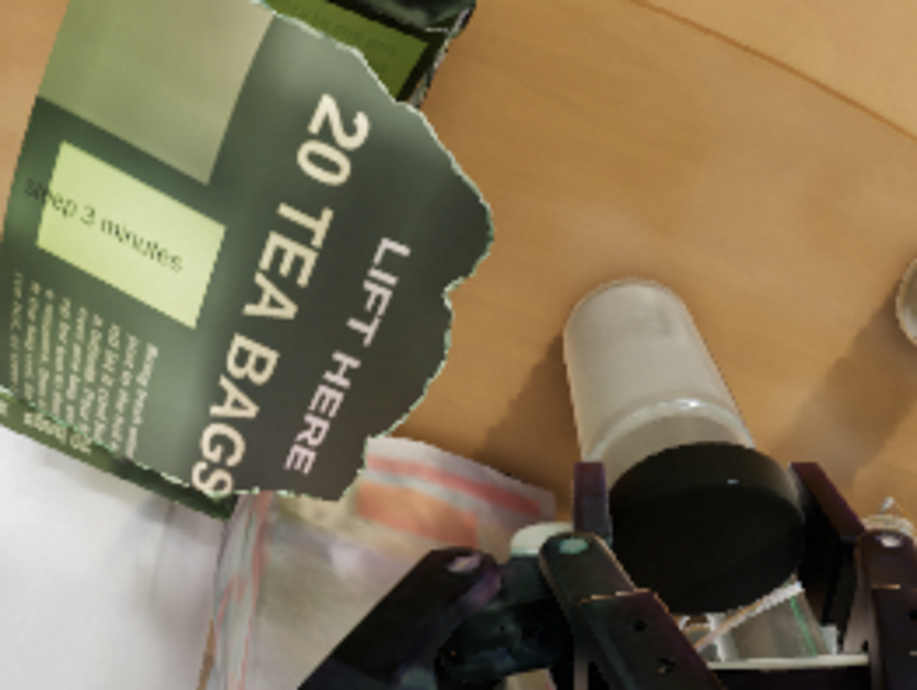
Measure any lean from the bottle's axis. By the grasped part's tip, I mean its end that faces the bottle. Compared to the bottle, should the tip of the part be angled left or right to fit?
Left.

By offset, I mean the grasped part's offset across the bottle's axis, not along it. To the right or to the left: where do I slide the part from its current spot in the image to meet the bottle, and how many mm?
To the left, 3.2 mm

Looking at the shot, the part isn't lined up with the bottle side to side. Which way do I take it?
Left

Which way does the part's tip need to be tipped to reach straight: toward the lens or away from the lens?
Away from the lens, by 3°.

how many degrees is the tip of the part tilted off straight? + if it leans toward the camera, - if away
+3°
